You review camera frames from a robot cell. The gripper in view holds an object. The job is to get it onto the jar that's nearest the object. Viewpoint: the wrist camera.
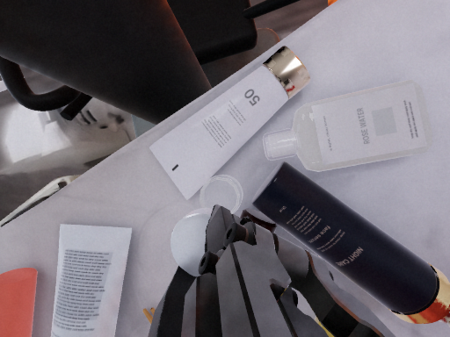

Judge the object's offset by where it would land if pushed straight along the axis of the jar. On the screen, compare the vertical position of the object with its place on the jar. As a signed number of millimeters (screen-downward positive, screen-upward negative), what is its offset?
+18.0 mm

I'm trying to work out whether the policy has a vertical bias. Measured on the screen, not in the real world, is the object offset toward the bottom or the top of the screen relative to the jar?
Bottom
